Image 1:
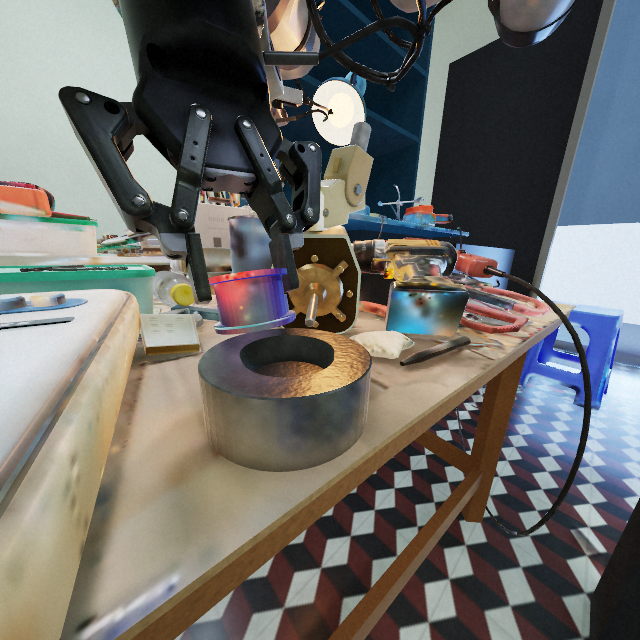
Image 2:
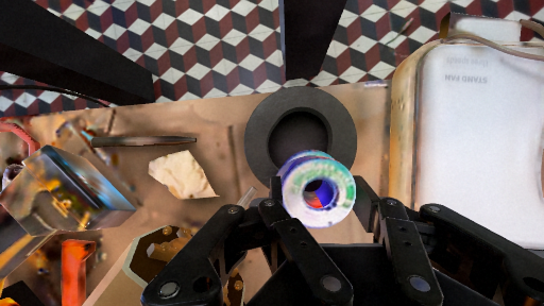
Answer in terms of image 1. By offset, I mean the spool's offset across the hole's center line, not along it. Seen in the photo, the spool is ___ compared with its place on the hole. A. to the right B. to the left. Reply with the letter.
B
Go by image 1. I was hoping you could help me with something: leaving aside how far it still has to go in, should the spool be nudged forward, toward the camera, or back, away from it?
forward
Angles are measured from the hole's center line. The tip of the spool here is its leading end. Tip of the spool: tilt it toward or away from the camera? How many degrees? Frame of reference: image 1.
Away, 8.3°
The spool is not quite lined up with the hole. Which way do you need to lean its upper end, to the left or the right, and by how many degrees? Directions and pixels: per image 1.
To the right, 8.6°
